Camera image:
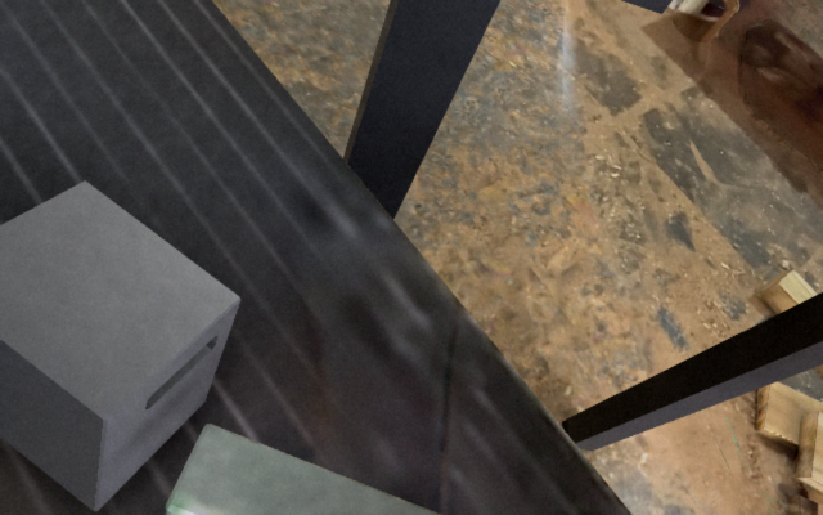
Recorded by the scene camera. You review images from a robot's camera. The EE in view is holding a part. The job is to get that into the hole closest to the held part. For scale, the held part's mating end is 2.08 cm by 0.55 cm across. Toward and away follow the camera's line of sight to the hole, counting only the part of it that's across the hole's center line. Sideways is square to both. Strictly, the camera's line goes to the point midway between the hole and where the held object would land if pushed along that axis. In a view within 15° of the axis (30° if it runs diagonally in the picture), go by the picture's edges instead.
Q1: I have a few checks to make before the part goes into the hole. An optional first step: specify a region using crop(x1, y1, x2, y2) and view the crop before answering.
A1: crop(0, 135, 380, 515)
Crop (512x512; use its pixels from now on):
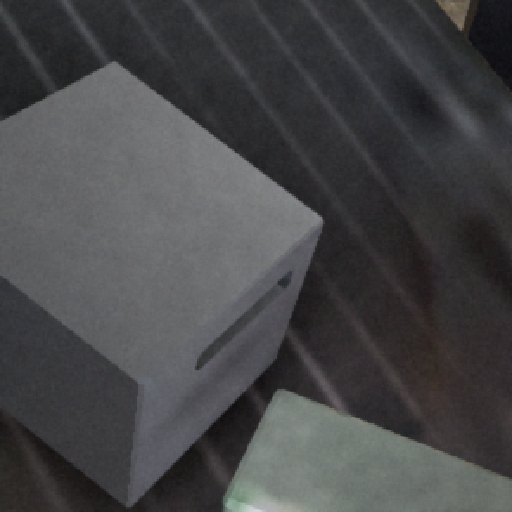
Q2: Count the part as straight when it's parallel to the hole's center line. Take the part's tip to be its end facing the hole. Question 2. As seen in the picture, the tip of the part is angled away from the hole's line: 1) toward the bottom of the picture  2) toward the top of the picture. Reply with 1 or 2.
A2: 1
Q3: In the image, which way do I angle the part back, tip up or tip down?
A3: Tip up
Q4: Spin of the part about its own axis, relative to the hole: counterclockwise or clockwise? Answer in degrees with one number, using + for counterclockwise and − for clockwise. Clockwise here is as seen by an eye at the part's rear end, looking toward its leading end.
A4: -1
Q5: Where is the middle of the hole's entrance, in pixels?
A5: [247, 317]
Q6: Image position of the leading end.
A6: [247, 444]
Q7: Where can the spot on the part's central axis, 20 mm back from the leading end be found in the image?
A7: [363, 489]
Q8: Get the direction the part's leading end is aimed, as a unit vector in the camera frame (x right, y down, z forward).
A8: [-0.93, -0.38, -0.04]
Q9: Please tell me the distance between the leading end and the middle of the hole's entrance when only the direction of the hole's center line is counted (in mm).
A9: 13 mm
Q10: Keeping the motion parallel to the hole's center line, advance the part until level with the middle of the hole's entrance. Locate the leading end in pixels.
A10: [186, 396]
